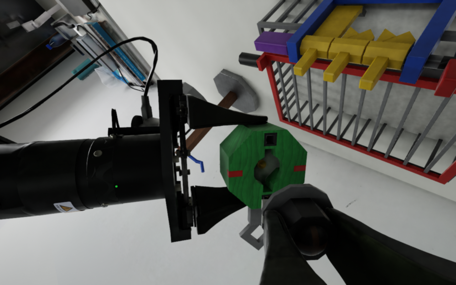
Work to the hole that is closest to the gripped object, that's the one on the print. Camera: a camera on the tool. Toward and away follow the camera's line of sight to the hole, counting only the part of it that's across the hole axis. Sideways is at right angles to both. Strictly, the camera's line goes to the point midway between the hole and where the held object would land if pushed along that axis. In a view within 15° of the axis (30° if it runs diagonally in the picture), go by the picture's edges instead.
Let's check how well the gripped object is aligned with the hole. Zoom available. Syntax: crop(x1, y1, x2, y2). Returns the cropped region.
crop(210, 120, 360, 270)
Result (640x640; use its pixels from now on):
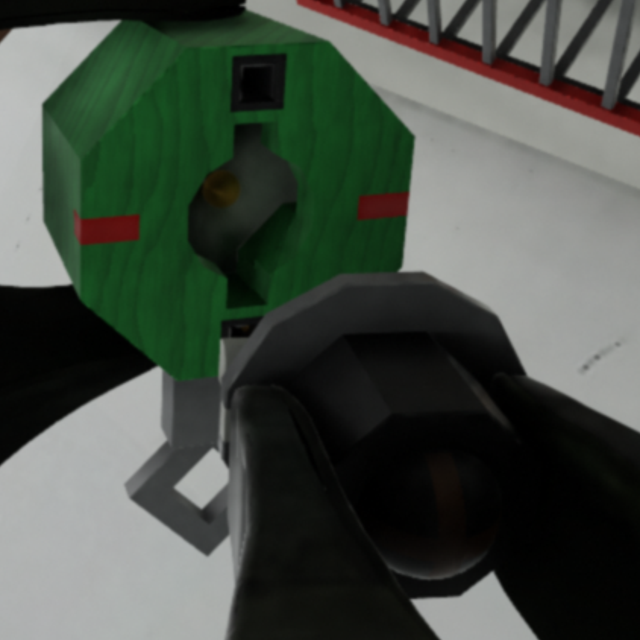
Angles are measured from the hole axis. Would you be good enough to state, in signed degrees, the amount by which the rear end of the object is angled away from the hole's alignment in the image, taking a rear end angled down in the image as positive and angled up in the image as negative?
+8.7°
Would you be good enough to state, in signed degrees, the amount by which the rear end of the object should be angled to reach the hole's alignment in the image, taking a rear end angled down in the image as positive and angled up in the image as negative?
-8.7°
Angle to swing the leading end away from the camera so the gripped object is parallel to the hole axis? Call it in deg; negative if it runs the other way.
-4.1
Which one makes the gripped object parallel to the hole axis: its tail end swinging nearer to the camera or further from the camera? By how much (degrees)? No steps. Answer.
4.1° further
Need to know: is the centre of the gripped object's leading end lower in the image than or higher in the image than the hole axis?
lower
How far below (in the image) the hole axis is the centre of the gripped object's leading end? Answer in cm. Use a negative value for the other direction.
0.6
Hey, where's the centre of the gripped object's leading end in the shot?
[334, 350]
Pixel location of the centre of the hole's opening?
[250, 218]
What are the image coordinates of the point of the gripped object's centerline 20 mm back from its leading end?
[386, 440]
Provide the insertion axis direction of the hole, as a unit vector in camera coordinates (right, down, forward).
[-0.21, -0.24, 0.95]
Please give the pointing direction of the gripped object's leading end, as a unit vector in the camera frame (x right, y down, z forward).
[-0.05, -0.29, 0.95]
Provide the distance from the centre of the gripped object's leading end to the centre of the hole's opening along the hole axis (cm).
3.8
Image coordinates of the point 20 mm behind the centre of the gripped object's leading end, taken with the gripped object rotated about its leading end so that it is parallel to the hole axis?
[411, 430]
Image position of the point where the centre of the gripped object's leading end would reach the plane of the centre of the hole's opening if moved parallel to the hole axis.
[236, 246]
